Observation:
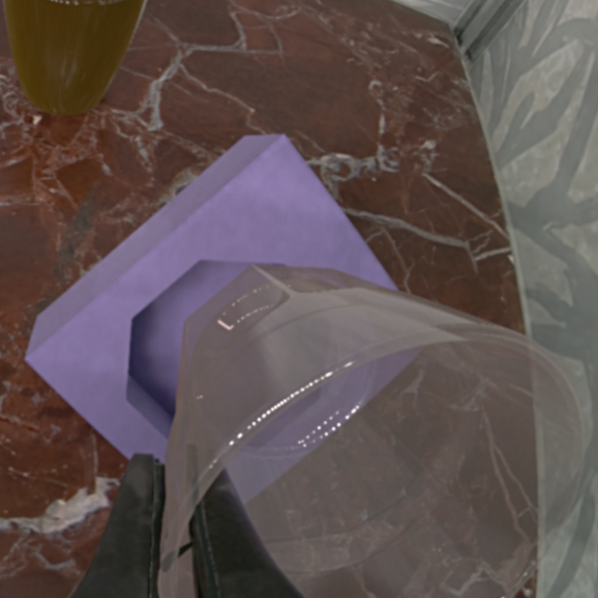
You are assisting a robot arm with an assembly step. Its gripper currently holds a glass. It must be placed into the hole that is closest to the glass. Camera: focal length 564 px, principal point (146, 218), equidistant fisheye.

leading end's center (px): (278, 361)
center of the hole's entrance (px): (231, 362)
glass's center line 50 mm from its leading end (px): (332, 442)
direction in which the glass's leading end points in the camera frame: [-0.04, -0.14, 0.99]
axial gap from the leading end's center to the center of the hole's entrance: 18.5 mm
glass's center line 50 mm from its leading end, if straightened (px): (344, 438)
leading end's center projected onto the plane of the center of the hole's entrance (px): (261, 341)

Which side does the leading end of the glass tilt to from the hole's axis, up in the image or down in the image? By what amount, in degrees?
up, 1°

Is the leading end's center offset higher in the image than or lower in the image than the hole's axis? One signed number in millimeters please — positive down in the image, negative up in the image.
-6.9

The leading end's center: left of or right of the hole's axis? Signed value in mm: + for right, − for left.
10.0
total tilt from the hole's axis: 4°
